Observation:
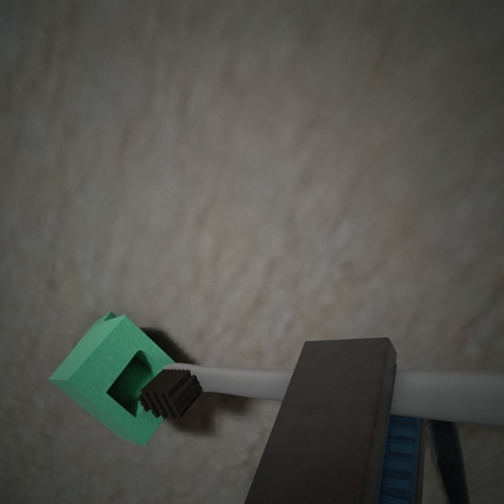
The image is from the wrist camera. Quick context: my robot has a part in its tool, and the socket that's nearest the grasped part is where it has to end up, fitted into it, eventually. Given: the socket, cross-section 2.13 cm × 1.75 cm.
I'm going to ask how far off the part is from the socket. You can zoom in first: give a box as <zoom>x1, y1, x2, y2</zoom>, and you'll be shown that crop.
<zoom>40, 254, 290, 504</zoom>
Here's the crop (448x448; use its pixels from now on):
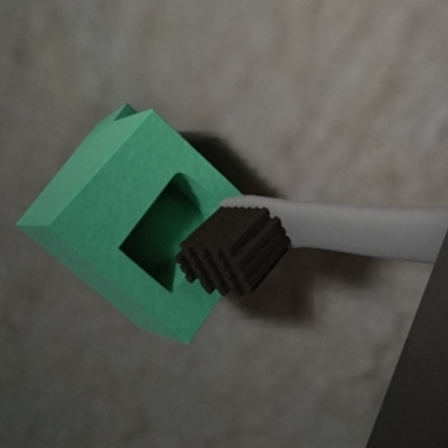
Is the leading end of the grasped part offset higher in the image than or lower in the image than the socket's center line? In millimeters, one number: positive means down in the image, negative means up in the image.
2.2
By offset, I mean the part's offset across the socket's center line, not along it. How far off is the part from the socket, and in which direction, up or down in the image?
2.2 mm down
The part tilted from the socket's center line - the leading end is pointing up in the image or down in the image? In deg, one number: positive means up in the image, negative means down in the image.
1
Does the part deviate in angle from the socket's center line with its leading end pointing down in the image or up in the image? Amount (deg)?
up, 1 degree
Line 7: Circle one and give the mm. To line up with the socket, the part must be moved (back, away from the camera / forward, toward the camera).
Forward, toward the camera, 2.0 mm
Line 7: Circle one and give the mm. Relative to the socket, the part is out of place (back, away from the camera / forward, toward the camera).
Back, away from the camera, 2.0 mm
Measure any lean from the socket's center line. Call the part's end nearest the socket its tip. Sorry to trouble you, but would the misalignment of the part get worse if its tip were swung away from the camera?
No
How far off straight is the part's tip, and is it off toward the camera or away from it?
14°, toward the camera
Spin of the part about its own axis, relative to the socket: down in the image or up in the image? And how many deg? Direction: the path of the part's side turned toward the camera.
up, 14 degrees
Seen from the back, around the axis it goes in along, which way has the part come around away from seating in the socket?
Clockwise
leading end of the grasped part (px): (204, 241)
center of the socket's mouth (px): (177, 229)
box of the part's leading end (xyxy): [169, 205, 234, 279]
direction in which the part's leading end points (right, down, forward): [-0.78, 0.17, 0.60]
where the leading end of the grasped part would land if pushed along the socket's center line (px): (184, 240)
